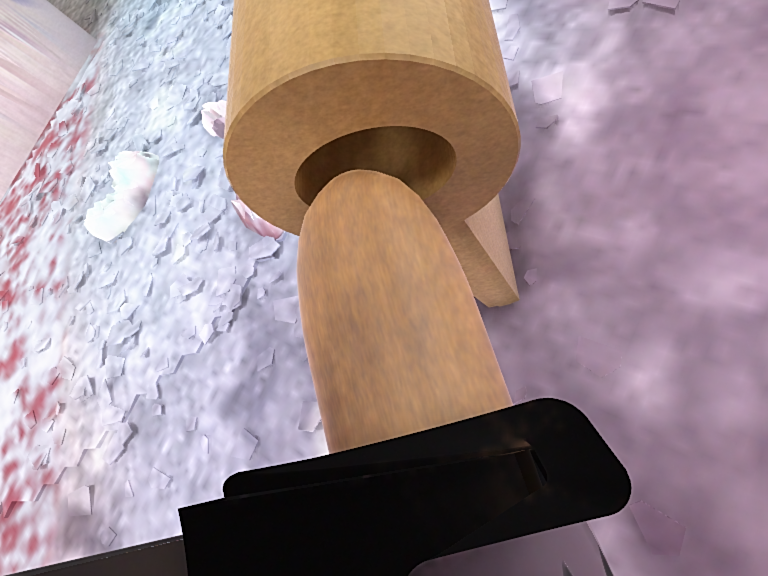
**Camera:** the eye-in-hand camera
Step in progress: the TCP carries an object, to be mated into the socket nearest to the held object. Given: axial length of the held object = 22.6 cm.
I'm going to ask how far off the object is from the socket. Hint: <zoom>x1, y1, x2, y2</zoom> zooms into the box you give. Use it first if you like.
<zoom>140, 50, 510, 420</zoom>
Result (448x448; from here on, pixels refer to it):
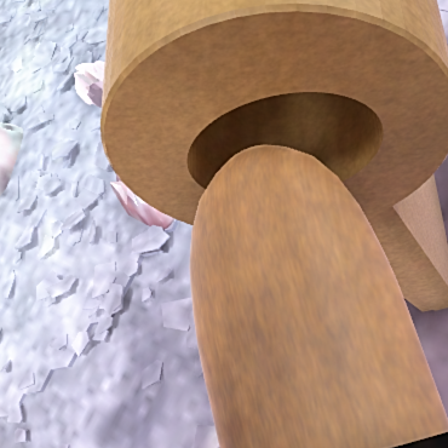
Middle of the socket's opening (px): (283, 154)
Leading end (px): (250, 157)
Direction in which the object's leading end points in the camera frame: [-0.27, -0.90, 0.34]
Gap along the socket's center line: 0.1 cm
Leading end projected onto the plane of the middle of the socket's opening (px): (250, 151)
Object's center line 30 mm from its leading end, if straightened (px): (260, 346)
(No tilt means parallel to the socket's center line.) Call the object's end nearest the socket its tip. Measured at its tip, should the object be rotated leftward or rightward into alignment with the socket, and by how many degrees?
Rightward, 11.3°
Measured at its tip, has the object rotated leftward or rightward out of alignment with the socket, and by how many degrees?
Leftward, 11.3°
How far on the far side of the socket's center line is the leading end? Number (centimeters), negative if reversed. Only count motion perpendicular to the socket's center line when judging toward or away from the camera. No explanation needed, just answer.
-0.1
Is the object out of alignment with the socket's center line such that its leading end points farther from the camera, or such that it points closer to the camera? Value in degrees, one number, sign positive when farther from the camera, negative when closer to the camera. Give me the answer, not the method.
-2.5
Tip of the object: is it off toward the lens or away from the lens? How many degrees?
Toward the lens, 2.5°
